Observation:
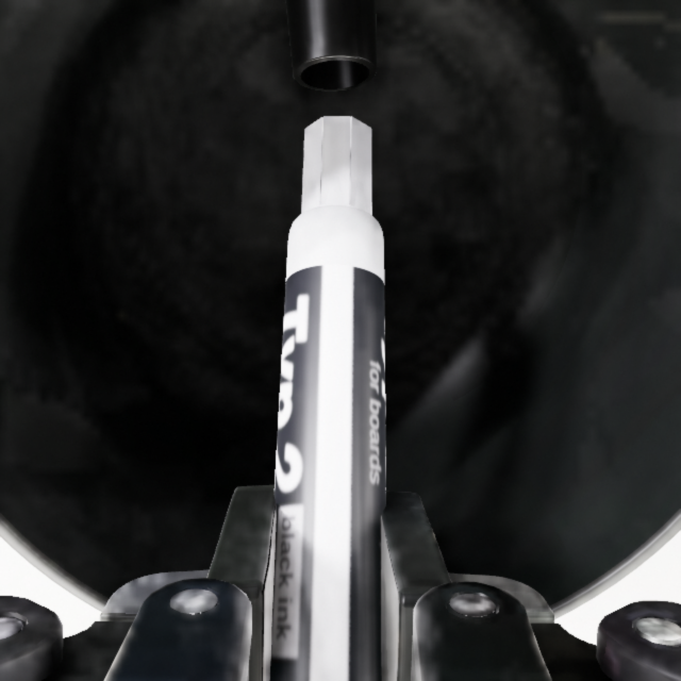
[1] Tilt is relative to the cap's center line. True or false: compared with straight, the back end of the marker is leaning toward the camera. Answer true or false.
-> true
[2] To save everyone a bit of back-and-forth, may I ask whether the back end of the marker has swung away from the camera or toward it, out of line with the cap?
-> Toward
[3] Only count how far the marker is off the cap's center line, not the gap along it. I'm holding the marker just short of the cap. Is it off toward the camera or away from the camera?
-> It's off toward the camera.
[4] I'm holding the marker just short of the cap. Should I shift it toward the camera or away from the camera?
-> I should shift it away from the camera.
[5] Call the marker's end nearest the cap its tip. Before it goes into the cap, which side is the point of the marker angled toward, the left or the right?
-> It's angled toward the right.
